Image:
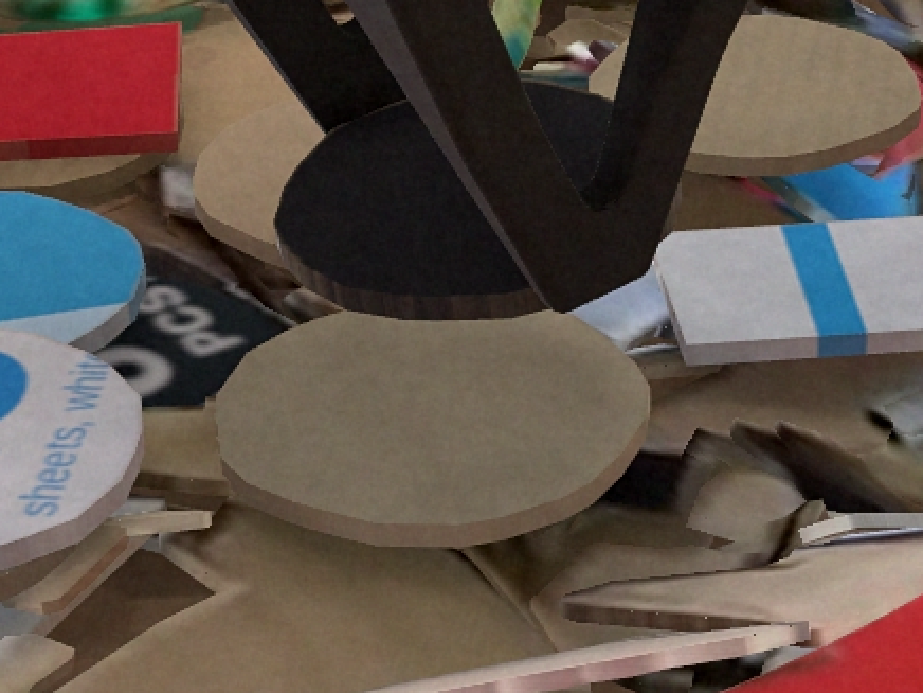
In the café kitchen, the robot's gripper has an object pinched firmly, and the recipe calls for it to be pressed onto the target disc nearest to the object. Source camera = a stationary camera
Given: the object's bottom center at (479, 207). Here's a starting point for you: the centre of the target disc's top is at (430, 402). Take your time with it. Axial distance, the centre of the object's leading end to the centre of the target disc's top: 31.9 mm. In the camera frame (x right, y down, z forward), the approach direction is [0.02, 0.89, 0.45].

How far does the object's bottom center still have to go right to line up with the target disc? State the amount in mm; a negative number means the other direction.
-7.6

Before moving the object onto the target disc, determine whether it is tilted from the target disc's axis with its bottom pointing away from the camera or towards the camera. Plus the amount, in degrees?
away, 3 degrees

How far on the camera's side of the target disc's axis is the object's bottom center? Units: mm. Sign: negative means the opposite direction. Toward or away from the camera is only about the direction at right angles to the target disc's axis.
3.1

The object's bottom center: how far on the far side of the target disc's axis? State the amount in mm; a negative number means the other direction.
-3.1

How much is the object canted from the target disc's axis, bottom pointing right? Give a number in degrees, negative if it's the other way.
6

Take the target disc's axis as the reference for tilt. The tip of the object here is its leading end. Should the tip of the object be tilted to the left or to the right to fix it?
The tip should be tilted to the left.
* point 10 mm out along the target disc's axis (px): (428, 339)
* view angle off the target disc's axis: 58 degrees
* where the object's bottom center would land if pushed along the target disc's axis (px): (486, 412)
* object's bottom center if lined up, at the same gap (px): (422, 198)
